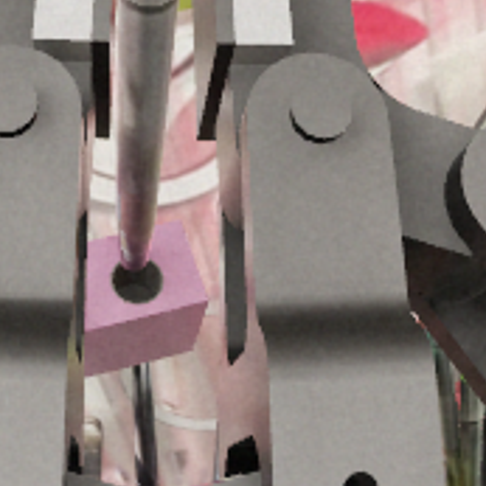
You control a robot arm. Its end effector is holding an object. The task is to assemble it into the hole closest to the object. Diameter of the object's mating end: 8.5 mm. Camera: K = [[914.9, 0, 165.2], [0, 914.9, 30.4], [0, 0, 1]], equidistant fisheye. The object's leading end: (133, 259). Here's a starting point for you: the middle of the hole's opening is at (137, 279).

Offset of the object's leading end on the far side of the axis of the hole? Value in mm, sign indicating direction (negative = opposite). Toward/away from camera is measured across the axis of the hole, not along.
0.8
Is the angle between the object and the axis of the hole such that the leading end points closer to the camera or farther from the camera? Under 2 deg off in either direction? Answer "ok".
Farther
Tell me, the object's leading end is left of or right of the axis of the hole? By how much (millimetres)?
1.6 mm left
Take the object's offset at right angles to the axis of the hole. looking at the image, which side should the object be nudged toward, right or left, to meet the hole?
right
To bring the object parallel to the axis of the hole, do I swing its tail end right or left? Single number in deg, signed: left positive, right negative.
-1.2
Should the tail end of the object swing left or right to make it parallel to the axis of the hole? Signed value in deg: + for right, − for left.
1.2
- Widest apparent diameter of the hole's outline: 50 px
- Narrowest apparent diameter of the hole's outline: 45 px
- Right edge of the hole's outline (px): (161, 283)
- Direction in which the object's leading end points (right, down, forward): [-0.05, 0.55, 0.83]
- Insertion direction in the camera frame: [-0.08, 0.61, 0.79]
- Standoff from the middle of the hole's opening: 11.3 mm
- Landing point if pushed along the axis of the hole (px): (131, 276)
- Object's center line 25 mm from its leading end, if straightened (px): (138, 217)
